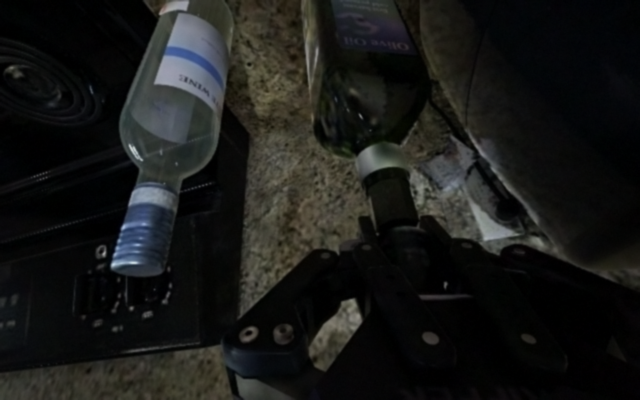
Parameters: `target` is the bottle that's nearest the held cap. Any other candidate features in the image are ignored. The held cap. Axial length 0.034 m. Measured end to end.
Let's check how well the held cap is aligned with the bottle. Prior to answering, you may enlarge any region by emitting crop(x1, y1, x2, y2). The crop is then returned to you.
crop(320, 200, 440, 320)
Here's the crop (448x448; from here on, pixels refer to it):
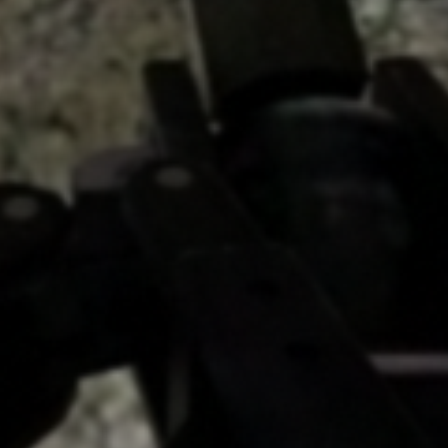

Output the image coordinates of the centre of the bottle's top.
[287, 100]

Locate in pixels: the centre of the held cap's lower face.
[301, 162]

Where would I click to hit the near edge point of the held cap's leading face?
[287, 100]

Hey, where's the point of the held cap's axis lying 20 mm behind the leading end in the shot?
[329, 288]

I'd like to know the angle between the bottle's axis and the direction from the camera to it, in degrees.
67.0°

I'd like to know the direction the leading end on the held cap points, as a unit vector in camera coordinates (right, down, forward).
[0.01, -0.74, 0.68]

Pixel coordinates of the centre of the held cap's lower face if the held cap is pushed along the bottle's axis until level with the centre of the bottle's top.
[285, 94]

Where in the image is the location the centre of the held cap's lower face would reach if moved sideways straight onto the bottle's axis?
[303, 167]

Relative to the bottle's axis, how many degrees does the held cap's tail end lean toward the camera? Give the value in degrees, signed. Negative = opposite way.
+12.7

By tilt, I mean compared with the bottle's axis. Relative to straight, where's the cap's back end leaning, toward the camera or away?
It's leaning toward the camera.

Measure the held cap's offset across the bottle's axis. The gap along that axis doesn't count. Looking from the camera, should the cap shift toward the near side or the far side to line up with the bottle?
Far side
